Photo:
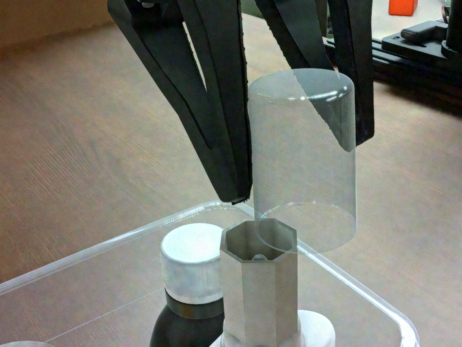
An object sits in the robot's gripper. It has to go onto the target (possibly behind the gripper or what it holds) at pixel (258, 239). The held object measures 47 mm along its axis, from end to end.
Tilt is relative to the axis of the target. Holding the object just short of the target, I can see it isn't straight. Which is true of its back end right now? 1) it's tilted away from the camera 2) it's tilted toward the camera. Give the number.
1
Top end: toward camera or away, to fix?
toward
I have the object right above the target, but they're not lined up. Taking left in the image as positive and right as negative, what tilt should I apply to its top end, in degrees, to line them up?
-2°
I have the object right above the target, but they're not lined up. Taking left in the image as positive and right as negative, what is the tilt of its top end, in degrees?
2°
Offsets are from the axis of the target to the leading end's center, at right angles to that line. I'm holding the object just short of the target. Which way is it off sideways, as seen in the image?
Right.
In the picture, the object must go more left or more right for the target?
More left
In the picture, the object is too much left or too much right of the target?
Too much right
